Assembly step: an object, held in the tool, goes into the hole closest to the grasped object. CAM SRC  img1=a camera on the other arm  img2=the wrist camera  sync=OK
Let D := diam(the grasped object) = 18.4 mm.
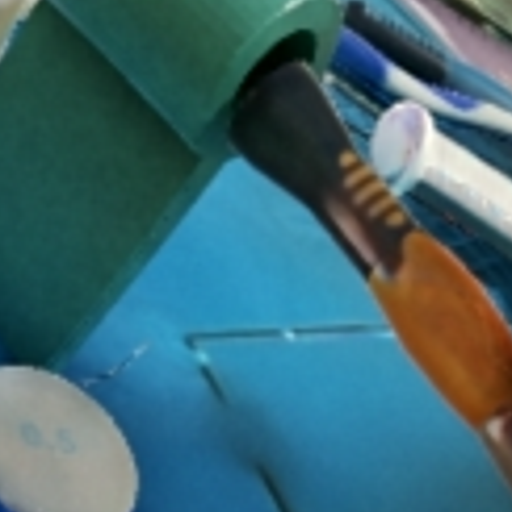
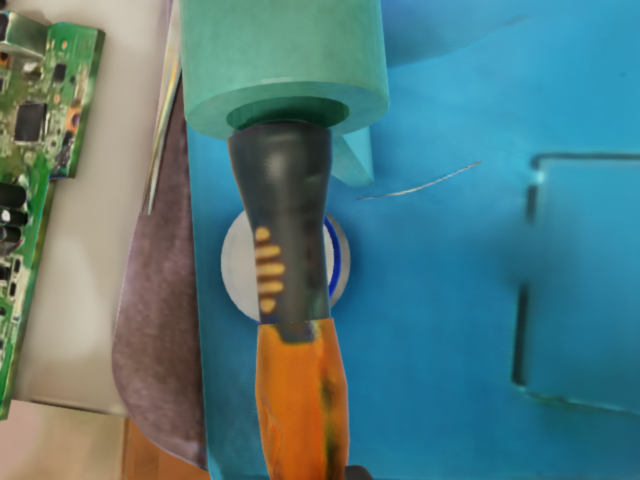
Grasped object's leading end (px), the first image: (260, 96)
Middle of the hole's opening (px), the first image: (273, 81)
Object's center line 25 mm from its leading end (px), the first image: (361, 215)
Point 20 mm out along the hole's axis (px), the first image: (356, 171)
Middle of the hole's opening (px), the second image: (288, 117)
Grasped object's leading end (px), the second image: (279, 127)
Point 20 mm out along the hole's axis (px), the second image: (297, 234)
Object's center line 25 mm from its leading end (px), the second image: (291, 271)
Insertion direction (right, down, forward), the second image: [-0.08, -0.99, 0.12]
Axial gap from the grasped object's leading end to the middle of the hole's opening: 0.7 mm
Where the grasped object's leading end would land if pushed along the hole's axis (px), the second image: (278, 123)
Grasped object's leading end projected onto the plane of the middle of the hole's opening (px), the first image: (257, 93)

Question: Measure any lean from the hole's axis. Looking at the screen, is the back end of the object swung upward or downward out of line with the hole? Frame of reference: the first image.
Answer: downward

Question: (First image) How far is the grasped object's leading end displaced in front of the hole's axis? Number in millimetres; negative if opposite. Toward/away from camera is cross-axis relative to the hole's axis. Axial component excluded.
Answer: 1.8

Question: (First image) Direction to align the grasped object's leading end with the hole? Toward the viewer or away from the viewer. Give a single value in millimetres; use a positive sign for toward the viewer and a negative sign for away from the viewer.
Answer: -1.8

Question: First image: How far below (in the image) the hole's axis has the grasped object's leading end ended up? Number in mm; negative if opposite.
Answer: 3.2

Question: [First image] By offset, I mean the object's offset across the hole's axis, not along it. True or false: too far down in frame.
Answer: True

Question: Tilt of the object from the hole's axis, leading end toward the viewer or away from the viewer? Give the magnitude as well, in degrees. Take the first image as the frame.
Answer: 1° toward

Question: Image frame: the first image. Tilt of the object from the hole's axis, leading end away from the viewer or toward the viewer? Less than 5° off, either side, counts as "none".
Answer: none

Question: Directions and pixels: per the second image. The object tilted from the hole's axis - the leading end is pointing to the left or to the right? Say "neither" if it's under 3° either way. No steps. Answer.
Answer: neither

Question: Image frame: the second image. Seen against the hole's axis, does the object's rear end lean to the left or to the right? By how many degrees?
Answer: 1° right
